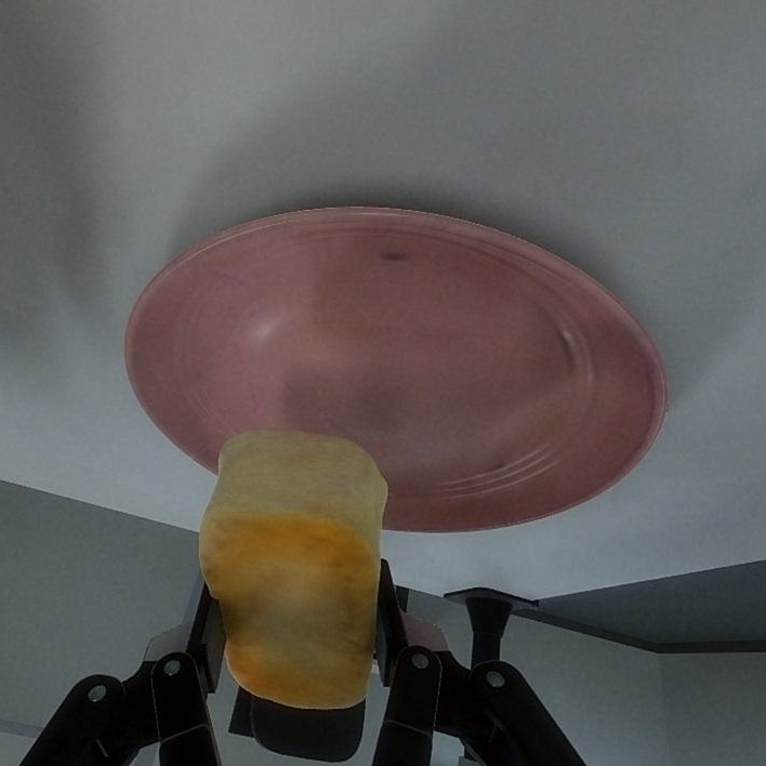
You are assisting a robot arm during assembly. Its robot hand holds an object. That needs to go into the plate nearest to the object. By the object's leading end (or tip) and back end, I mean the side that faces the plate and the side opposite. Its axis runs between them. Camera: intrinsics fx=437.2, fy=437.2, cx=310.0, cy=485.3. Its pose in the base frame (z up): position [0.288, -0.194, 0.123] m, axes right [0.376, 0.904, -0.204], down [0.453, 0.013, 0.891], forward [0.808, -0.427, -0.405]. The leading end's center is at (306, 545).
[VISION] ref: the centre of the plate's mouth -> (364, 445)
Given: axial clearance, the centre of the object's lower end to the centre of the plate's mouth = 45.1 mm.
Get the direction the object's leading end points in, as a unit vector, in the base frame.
[0.43, -0.16, -0.89]
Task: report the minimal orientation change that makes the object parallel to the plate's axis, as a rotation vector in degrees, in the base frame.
[9, 26, 0]
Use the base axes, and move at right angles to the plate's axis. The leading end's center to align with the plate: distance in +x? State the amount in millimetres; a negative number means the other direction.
-1.8
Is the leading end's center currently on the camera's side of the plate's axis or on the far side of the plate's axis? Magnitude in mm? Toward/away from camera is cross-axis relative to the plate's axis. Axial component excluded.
far side, 8.9 mm
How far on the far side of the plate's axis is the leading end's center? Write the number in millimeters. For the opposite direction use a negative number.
8.9
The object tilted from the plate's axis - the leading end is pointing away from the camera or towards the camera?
away
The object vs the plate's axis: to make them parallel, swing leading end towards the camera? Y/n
yes
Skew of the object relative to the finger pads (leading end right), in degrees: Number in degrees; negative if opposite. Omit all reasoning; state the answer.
13
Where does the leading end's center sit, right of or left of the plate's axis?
left
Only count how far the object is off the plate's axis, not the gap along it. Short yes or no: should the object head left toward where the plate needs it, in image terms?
No
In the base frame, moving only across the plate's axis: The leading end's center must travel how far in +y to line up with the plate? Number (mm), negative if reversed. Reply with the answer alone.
17.7
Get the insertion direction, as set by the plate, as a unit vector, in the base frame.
[0.00, 0.00, -1.00]
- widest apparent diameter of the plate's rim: 525 px
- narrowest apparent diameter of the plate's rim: 299 px
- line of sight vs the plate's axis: 60°
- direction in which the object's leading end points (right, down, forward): [0.20, -0.60, 0.78]
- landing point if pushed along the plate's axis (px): (327, 449)
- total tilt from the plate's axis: 27°
